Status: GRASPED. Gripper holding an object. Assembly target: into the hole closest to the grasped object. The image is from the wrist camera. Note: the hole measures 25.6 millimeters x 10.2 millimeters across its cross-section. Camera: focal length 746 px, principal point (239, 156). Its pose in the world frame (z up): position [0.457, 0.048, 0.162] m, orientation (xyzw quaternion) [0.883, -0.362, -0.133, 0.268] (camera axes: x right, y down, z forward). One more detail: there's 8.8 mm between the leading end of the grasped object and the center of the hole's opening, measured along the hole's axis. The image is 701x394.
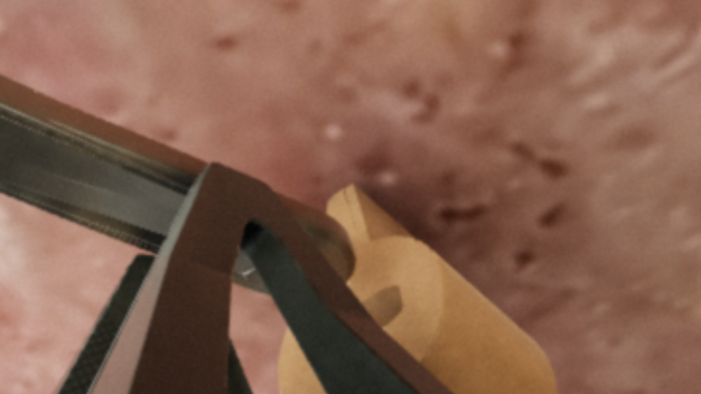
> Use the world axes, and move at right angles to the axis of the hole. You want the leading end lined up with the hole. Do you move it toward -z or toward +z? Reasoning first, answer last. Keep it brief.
Move toward the bottom of the picture ≈ 7.3 mm, along [-0.85, 0.00, 0.52]
Move away from the viewer ≈ -1.5 mm, along [-0.52, 0.00, -0.85]
z: 7.3 × 0.52 + -1.5 × -0.85 = 5.1 mm
Answer: +z

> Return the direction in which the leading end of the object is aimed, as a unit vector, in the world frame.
[0.18, -0.97, -0.16]

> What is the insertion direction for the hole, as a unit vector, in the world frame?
[0.00, -1.00, 0.00]

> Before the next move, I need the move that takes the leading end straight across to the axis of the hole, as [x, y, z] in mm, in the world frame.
[-5.4, 0.0, 5.1]

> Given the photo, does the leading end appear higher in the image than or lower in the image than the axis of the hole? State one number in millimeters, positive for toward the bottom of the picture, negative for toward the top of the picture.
-7.3

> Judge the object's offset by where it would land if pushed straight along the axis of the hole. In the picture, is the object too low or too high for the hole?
It's too high in the picture.

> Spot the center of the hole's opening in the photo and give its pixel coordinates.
(354, 325)

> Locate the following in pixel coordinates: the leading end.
(345, 275)

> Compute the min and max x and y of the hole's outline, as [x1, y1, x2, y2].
[310, 286, 402, 363]

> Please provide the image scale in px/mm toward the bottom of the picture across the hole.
4.6

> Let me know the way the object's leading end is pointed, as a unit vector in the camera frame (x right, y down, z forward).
[0.83, 0.38, 0.42]

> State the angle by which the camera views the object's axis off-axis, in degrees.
54 degrees

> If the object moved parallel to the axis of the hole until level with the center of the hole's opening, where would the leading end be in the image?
(371, 296)

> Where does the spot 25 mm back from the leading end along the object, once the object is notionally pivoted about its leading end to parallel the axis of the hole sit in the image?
(264, 209)
